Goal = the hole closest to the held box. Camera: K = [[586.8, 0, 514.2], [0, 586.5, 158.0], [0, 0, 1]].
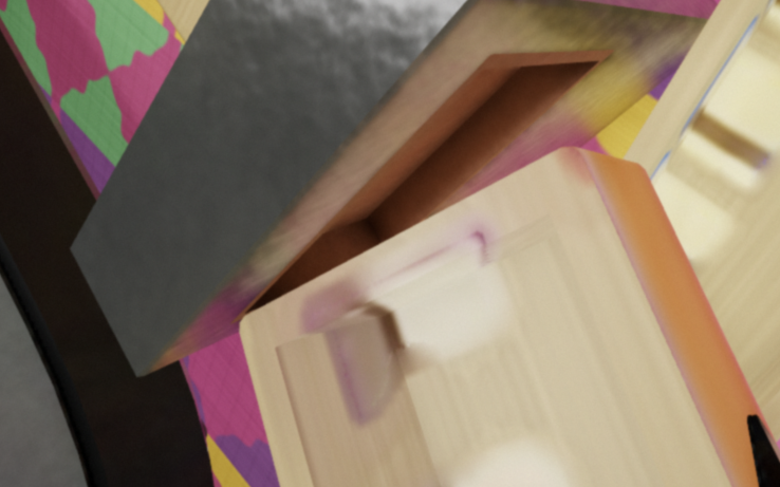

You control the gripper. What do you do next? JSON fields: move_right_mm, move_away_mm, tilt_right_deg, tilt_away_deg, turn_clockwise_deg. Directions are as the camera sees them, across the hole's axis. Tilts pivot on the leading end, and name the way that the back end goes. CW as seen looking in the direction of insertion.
{"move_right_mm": 1.0, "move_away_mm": 3.4, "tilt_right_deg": 13, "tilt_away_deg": 3, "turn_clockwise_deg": -11}
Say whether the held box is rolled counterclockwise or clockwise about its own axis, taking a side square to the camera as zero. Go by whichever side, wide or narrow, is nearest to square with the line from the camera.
Counterclockwise
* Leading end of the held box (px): [444, 236]
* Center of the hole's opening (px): [419, 189]
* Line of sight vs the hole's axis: 77°
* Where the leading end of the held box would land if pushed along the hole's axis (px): [413, 188]
